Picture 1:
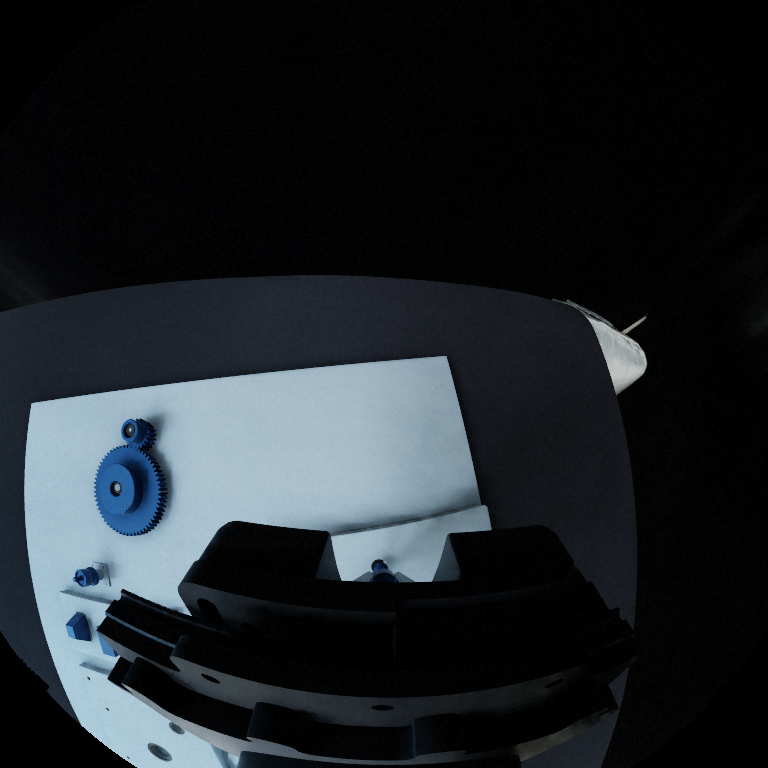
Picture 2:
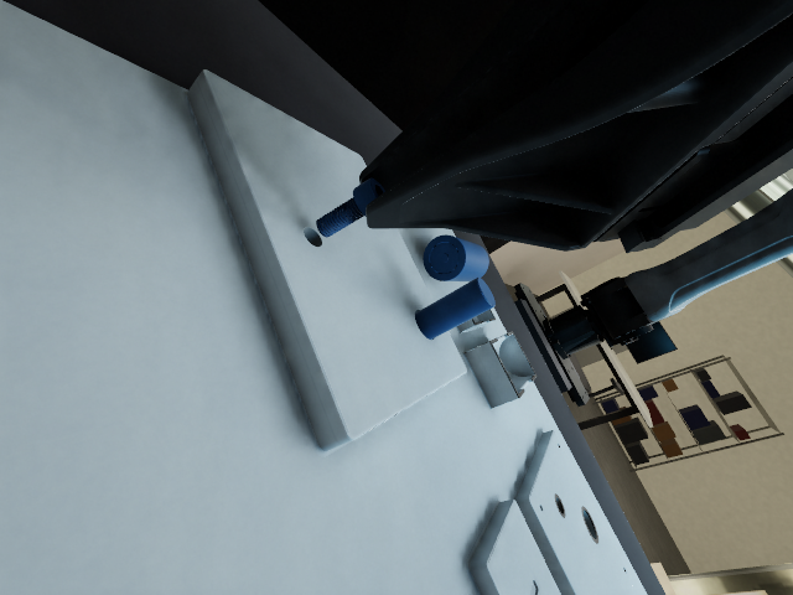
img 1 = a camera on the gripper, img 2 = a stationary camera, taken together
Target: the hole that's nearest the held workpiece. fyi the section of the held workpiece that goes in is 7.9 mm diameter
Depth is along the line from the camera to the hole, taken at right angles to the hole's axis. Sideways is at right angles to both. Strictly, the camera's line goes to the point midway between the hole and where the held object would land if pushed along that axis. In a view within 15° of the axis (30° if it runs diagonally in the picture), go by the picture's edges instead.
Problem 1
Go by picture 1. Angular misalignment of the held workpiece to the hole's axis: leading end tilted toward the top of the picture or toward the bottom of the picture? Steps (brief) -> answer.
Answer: Leading end at [380, 568]
20 mm back along its center line: [383, 579]
If it were straight, that would be at [386, 576]
The difference has a component of 3.0 px toward the bottom of the picture
At about 1.81 px/mm, that's 3.0 / 1.81 = 1.7 mm
Its rear end leans asin(1.7 / 20) = 5° that way, so its leading end points toward the top of the picture
So: Up

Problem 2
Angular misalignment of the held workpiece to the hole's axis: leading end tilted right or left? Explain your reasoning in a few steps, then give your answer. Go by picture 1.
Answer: Leading end at [380, 568]
20 mm back along its center line: [383, 579]
If it were straight, that would be at [386, 576]
The difference has a component of 3.6 px left
At about 1.97 px/mm, that's 3.6 / 1.97 = 1.8 mm
Its rear end leans asin(1.8 / 20) = 5° that way, so its leading end points right
So: Right

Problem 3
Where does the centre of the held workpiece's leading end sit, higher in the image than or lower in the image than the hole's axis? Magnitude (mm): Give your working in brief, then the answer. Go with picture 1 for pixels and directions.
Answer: Leading end at [380, 568], hole at [379, 566]
Gap along the axis ≈ 5.5 mm
Pushed straight in, it lands at [379, 566]
Its miss has a component of 0.3 px toward the bottom of the picture
Scale that way ≈ 1.6 px/mm
Offset = 0.3 / 1.6 = 0.2 mm
So: Lower, 0.2 mm
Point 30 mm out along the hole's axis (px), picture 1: [387, 577]
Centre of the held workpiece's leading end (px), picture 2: [322, 228]
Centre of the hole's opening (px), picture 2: [313, 236]
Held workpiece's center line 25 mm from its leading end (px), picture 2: [374, 197]
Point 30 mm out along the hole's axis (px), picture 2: [368, 190]
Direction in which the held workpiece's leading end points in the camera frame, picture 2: [-0.83, 0.38, 0.41]
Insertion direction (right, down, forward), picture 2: [-0.76, 0.47, 0.45]
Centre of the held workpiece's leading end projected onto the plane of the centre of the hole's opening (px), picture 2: [313, 236]
